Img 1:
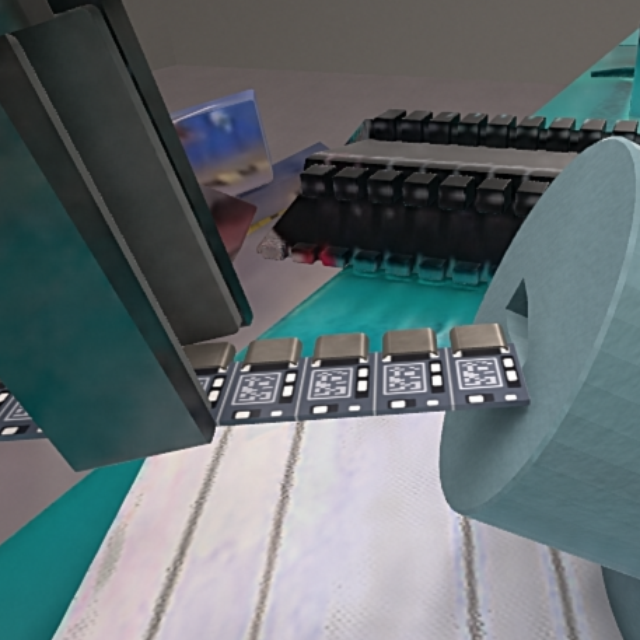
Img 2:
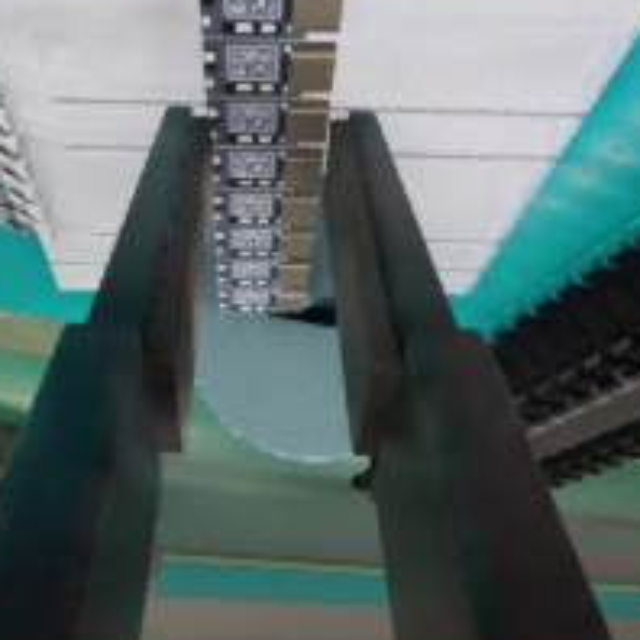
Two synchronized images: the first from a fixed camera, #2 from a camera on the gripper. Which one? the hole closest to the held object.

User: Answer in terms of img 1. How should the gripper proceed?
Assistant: Tilt the held object's back end 27° up in the image and 7° toward the camera, pivoting on its leading end. Shift the held object 5.6 mm up in the image and 11.8 mm away from the camera. Then guide it straight in.
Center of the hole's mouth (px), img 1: (519, 324)
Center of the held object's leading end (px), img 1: (519, 363)
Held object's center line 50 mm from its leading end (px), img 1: (187, 389)
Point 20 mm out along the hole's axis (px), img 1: (409, 278)
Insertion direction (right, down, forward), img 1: [0.91, 0.36, 0.18]
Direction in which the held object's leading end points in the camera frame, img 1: [1.00, -0.08, 0.01]
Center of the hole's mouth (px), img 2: (315, 311)
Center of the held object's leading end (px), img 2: (261, 310)
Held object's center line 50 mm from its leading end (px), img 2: (262, 163)
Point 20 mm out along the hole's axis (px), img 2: (333, 306)
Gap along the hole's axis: 1.1 mm
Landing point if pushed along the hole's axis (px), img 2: (261, 310)
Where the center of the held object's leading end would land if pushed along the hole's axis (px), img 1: (525, 366)
